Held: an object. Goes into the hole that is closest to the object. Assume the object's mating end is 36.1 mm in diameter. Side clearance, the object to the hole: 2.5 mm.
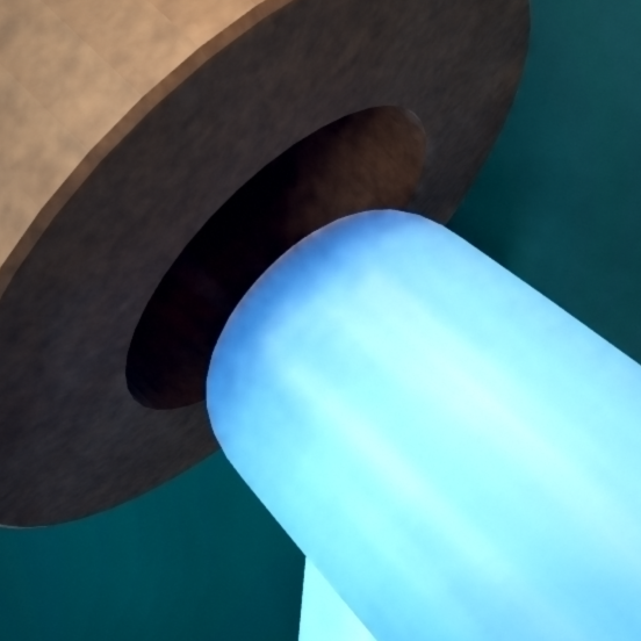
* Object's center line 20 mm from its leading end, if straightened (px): (420, 422)
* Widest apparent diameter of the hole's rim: 399 px
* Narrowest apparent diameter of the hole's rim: 150 px
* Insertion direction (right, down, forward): [-0.72, -0.66, 0.22]
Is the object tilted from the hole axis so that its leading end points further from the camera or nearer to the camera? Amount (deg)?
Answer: 1° nearer
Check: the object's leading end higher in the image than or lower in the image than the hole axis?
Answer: Lower
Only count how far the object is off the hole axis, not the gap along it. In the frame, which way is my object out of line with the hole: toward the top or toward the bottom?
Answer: bottom
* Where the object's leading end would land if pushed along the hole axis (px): (266, 274)
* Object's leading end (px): (279, 286)
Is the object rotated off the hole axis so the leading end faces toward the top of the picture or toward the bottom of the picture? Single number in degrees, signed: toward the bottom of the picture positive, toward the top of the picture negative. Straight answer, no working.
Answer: 1
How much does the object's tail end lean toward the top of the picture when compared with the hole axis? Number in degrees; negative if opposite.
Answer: 1
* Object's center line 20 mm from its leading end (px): (423, 419)
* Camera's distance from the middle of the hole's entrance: 9.8 cm
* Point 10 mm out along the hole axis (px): (355, 329)
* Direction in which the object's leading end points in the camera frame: [-0.73, -0.65, 0.19]
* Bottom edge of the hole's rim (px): (148, 408)
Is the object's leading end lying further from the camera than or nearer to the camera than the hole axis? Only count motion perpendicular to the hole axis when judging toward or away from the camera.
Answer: Nearer
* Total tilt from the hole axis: 2°
